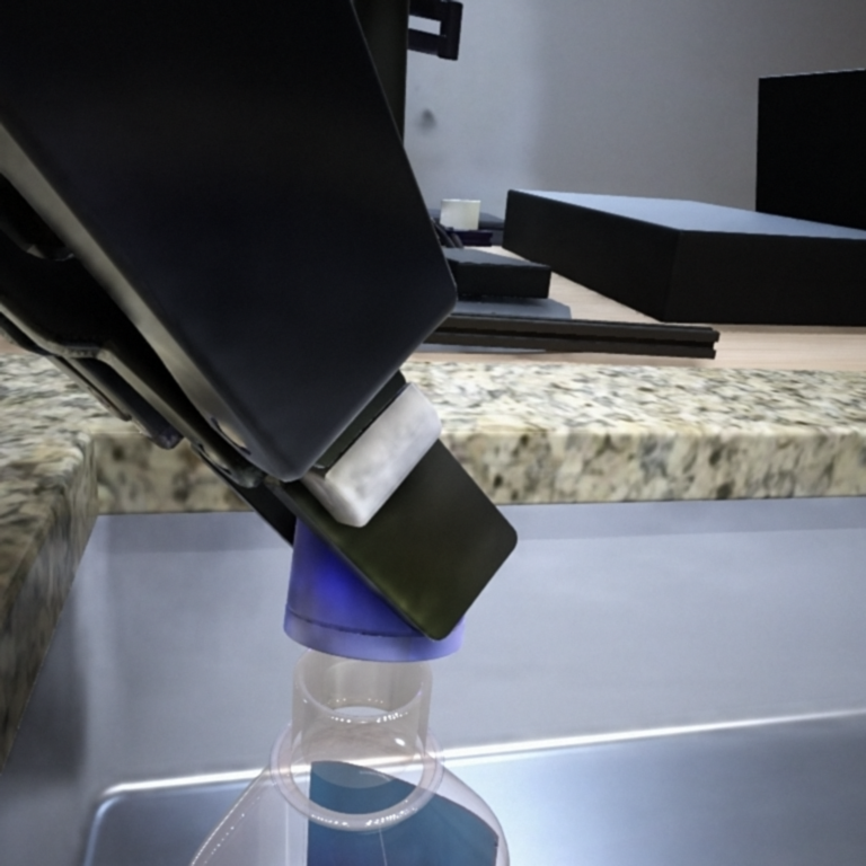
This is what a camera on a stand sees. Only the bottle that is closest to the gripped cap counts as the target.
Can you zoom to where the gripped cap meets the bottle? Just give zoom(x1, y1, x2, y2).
zoom(270, 540, 550, 820)
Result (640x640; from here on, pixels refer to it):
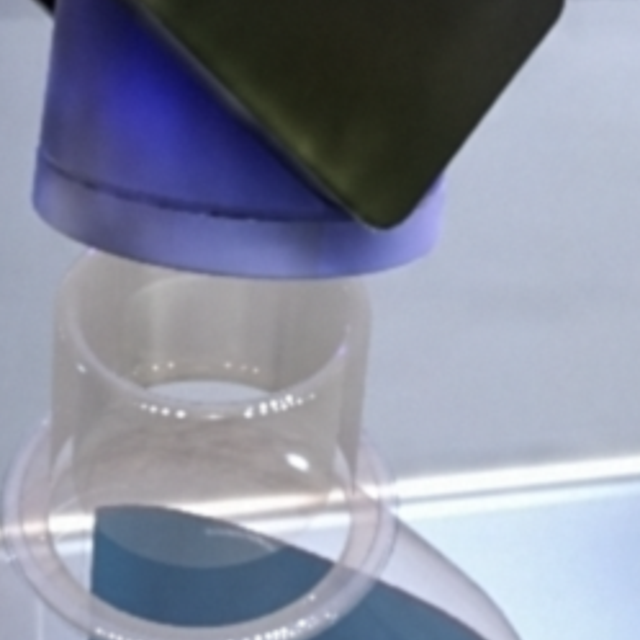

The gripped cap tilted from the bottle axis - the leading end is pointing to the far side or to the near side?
Near side

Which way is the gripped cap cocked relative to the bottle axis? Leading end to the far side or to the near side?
Near side

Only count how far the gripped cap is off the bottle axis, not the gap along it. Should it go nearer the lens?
No

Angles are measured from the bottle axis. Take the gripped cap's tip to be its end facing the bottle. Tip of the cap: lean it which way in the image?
Right

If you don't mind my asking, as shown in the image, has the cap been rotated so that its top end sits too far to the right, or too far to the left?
Its top end sits 2° too far to the right.

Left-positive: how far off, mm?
-1.3 mm

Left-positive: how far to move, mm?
1.3 mm

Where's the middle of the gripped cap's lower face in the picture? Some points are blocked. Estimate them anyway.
(237, 215)

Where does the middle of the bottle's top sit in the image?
(213, 305)

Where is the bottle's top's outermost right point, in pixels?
(372, 313)

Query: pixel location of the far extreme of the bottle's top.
(220, 209)

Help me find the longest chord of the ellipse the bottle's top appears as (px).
317 px

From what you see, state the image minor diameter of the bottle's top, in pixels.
208 px

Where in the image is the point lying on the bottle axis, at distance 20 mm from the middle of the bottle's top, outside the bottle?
(228, 88)

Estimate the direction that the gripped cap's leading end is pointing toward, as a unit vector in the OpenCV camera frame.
[-0.11, 0.99, 0.01]

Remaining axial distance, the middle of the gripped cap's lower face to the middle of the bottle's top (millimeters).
11.5 mm

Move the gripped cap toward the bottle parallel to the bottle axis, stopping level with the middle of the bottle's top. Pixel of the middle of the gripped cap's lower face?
(228, 339)

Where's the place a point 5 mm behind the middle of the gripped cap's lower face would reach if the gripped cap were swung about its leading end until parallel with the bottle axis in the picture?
(241, 158)
